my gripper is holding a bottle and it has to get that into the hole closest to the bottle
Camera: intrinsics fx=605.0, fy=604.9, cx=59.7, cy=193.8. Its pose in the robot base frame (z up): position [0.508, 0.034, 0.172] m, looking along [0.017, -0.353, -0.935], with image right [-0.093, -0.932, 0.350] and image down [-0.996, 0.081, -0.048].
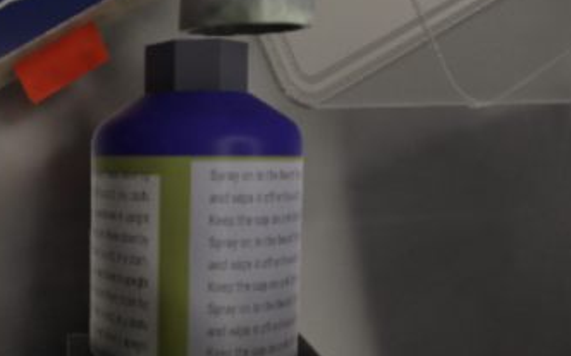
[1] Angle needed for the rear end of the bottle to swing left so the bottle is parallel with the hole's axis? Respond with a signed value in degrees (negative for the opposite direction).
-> 0.2
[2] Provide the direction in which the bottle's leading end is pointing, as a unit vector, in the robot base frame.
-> [0.99, -0.06, 0.11]
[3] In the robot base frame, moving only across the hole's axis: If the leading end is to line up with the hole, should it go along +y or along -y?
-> -y
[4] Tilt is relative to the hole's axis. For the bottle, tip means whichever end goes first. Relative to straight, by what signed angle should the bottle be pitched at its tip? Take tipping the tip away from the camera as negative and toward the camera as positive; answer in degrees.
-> +6.1°
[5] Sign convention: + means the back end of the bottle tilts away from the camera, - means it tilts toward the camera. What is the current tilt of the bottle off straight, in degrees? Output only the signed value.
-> -6.1
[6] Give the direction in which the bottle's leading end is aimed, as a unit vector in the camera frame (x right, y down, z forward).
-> [0.00, -1.00, -0.06]
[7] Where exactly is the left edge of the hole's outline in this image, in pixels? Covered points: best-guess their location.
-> (186, 32)
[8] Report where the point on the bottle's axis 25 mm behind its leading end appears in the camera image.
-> (193, 150)
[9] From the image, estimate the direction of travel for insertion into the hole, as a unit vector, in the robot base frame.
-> [0.98, 0.00, 0.19]
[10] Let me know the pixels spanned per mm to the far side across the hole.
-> 0.4
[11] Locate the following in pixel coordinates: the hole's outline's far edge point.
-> (242, 34)
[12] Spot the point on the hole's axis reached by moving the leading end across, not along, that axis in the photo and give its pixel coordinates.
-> (243, 46)
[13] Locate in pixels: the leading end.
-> (195, 48)
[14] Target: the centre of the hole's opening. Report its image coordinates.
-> (244, 29)
